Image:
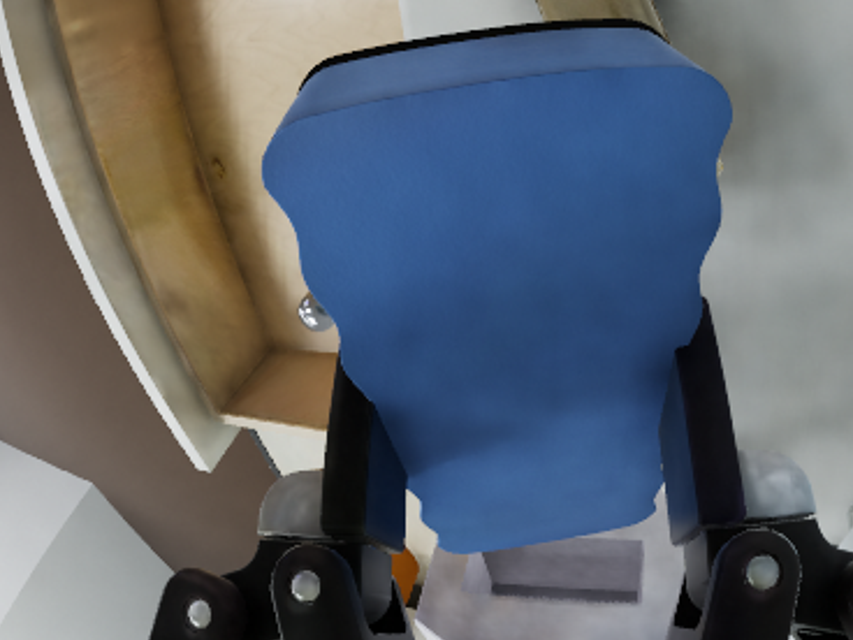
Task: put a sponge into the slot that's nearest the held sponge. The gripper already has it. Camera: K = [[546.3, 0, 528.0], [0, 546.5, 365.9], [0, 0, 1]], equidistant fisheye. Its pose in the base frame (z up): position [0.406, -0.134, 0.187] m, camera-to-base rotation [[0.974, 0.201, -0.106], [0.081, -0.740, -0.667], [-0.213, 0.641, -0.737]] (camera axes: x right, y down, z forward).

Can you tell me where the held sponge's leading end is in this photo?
(544, 504)

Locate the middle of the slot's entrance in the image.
(554, 567)

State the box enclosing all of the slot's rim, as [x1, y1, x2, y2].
[460, 531, 644, 604]

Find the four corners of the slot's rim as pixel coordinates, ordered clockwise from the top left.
(474, 531), (644, 539), (643, 604), (460, 591)

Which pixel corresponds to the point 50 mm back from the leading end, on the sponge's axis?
(528, 375)

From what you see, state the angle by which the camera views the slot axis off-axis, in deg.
29 degrees

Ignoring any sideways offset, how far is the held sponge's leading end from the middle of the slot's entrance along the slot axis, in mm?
33.0 mm

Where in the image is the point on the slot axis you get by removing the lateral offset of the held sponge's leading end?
(545, 503)

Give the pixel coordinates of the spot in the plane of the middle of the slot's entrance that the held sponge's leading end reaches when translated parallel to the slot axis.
(553, 567)

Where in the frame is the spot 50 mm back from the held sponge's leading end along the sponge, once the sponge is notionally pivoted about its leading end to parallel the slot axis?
(521, 346)

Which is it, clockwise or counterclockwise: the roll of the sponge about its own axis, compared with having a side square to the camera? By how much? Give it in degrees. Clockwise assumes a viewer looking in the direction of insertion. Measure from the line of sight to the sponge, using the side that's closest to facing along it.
counterclockwise, 3 degrees

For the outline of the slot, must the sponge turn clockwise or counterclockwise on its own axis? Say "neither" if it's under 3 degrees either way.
clockwise

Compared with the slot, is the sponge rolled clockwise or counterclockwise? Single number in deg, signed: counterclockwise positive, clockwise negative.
16

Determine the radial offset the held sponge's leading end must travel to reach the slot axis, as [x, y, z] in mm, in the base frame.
[0.2, 0.0, -0.2]

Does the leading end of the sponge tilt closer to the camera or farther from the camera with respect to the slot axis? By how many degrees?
farther, 9 degrees

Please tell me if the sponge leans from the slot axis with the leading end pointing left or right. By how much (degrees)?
left, 1 degree

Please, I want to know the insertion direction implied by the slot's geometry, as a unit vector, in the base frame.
[0.19, -0.98, 0.00]

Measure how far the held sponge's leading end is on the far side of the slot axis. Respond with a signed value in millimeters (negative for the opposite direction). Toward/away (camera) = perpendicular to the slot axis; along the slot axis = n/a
-0.1
